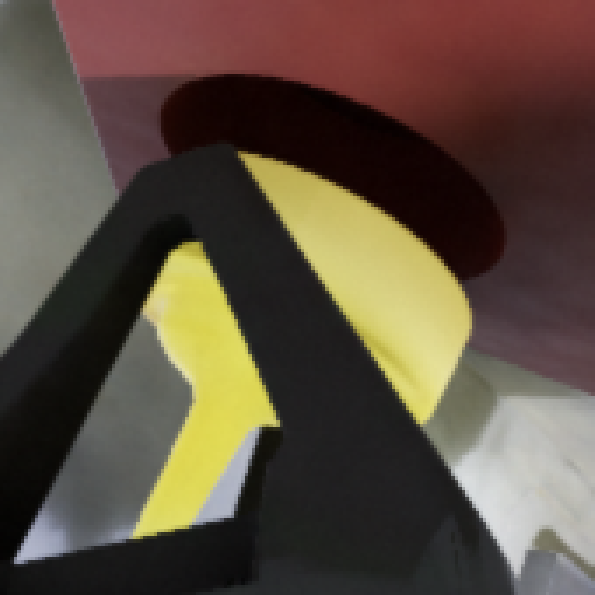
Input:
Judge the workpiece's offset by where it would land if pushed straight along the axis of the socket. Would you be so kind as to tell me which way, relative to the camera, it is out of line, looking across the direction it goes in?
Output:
Away from the camera

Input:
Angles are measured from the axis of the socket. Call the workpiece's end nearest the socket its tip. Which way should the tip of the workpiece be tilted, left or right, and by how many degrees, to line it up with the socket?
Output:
Left, 5 degrees

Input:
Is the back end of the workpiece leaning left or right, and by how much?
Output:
Left, 5°

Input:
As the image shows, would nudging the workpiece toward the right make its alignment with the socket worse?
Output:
Yes

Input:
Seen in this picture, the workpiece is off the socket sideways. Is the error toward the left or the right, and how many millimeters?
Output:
Toward the right, 2.0 mm

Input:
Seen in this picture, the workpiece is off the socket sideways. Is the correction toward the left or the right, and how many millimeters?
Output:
Toward the left, 2.0 mm
